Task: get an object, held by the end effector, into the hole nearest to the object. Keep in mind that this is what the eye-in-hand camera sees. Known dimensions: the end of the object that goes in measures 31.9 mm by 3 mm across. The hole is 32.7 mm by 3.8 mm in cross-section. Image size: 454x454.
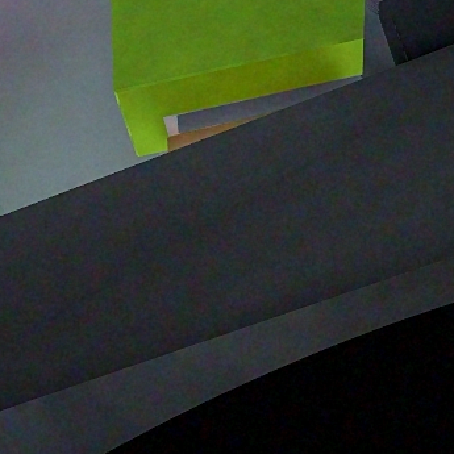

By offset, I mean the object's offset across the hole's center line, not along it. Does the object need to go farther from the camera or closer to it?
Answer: Closer to the camera, by 2.6 mm.

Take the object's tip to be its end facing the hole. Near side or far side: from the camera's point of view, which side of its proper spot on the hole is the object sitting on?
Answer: Far side

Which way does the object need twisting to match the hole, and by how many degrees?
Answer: Clockwise, 3°

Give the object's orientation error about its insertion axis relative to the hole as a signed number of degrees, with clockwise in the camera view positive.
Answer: -3°

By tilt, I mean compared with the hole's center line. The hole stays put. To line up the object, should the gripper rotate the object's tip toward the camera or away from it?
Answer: Rotate the tip 8° toward the camera.

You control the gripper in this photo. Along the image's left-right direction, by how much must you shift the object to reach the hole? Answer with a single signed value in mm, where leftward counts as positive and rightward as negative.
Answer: -2.4 mm

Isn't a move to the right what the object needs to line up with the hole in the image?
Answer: Yes

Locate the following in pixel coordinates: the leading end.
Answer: x=259, y=121

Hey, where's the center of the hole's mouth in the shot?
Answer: x=270, y=104

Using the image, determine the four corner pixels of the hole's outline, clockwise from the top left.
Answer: x=173, y=116, x=364, y=74, x=366, y=92, x=178, y=133

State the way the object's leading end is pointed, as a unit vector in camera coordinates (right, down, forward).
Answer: [-0.09, -0.60, 0.79]

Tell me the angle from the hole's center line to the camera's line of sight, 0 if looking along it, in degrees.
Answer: 38°

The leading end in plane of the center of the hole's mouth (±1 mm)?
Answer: Yes

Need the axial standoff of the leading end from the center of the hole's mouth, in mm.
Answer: 0.8 mm

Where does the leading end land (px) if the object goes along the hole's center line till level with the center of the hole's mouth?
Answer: x=259, y=118

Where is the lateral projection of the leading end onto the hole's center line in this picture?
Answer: x=271, y=107
